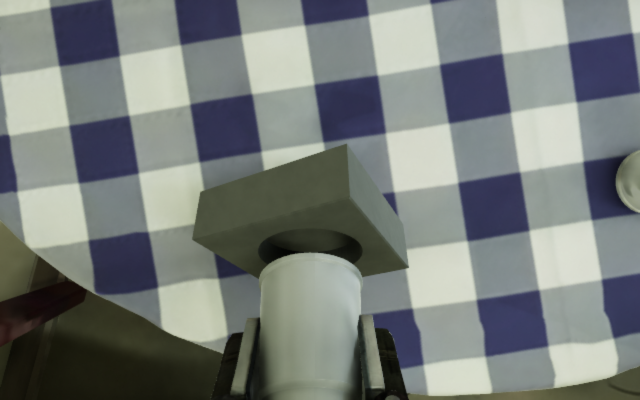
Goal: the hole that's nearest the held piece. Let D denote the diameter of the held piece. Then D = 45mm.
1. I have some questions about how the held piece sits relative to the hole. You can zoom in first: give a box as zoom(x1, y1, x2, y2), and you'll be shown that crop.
zoom(150, 130, 420, 400)
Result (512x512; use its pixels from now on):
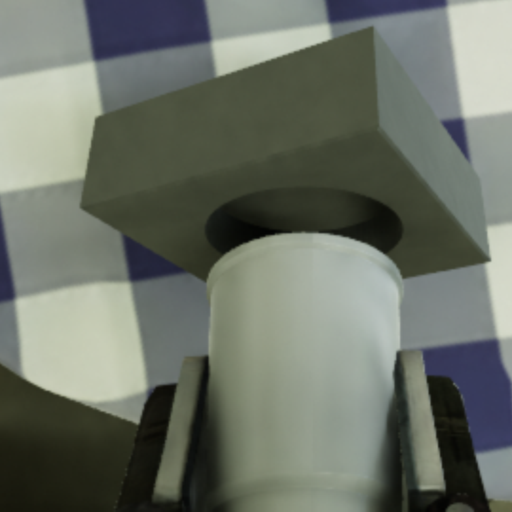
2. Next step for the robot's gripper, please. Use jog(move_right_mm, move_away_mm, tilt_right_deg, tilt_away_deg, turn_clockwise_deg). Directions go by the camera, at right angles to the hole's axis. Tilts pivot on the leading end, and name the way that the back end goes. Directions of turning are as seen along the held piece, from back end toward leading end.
jog(-0.2, 3.0, 0, 10, 0)
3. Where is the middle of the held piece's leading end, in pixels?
[305, 287]
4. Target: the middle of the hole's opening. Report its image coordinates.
[304, 234]
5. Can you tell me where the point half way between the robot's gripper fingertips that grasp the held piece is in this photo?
[305, 376]
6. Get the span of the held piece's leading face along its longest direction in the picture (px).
195
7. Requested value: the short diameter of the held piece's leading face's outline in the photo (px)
103
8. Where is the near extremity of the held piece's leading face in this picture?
[305, 231]
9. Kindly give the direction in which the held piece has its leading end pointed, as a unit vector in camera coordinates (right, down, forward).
[-0.01, -0.74, 0.67]
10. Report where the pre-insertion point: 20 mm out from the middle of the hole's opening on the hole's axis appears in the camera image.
[304, 312]
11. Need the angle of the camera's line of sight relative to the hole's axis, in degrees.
65
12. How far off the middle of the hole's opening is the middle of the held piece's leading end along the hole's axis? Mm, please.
15.1 mm
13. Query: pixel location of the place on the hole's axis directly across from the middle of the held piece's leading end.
[304, 292]
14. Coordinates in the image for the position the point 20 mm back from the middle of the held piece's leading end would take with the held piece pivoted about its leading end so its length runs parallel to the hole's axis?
[304, 375]
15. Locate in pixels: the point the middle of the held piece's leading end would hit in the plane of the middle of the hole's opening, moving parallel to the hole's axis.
[305, 228]
